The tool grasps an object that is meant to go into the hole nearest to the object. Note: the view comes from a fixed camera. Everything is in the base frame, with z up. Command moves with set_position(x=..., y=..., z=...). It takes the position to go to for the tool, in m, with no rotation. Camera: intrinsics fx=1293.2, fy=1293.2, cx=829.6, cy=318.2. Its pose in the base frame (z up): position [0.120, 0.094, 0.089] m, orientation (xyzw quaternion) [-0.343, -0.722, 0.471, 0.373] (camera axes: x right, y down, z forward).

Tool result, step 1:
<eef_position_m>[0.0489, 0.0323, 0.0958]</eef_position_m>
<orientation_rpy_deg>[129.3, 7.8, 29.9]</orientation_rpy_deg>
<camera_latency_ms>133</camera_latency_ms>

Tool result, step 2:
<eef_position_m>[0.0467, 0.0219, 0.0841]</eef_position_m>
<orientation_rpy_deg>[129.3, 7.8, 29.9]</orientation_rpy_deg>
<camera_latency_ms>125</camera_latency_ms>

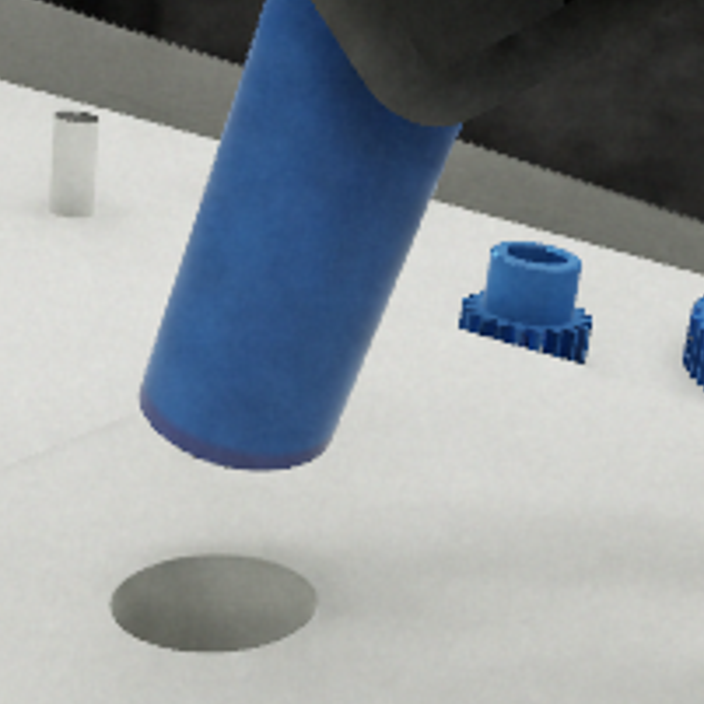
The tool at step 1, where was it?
[0.0489, 0.0323, 0.0958]
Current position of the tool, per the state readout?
[0.0467, 0.0219, 0.0841]
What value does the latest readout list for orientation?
[129.3, 7.8, 29.9]
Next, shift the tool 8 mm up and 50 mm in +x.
set_position(x=0.0967, y=0.0219, z=0.0921)
